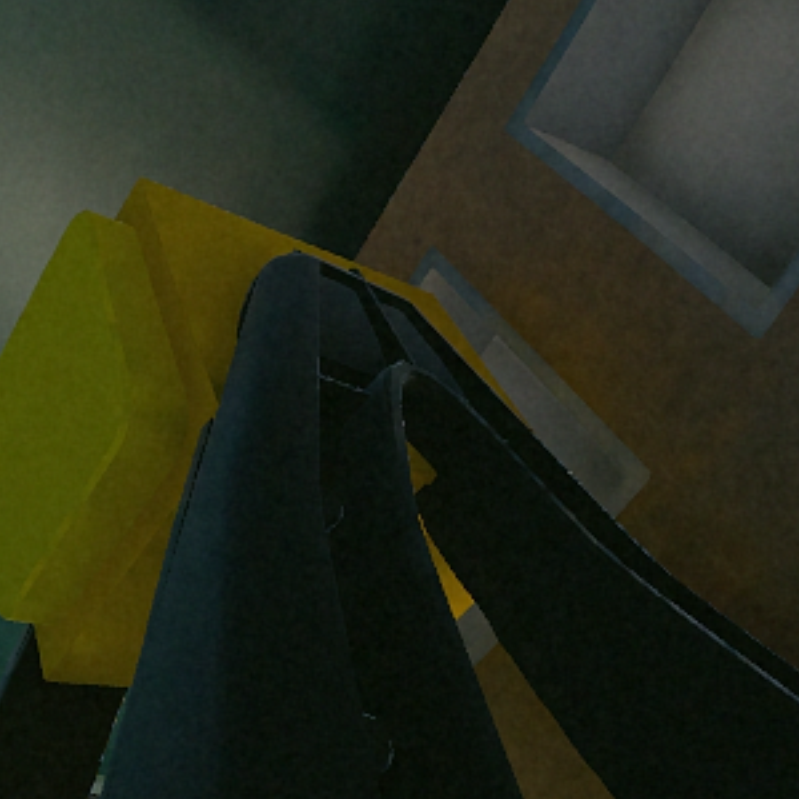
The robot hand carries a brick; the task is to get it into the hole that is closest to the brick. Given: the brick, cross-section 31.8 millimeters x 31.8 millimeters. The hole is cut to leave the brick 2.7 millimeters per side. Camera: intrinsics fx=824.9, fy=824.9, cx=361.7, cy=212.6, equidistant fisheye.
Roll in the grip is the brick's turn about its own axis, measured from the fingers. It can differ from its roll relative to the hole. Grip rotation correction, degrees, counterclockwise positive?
-8°
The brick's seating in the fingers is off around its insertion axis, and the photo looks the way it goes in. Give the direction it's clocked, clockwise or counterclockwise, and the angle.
counterclockwise, 8°
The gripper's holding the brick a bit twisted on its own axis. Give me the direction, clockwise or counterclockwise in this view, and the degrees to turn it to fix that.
Clockwise, 8°
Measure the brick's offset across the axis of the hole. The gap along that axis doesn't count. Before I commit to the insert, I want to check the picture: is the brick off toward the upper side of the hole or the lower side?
It's off toward the lower side in the picture.
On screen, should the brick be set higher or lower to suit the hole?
higher
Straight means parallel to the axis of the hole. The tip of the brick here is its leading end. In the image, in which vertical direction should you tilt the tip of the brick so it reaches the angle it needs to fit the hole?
Up
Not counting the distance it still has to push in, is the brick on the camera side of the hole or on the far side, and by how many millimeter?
On the camera side, 5.0 mm.
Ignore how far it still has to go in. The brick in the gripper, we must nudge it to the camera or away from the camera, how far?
Away from the camera, 5.0 mm.
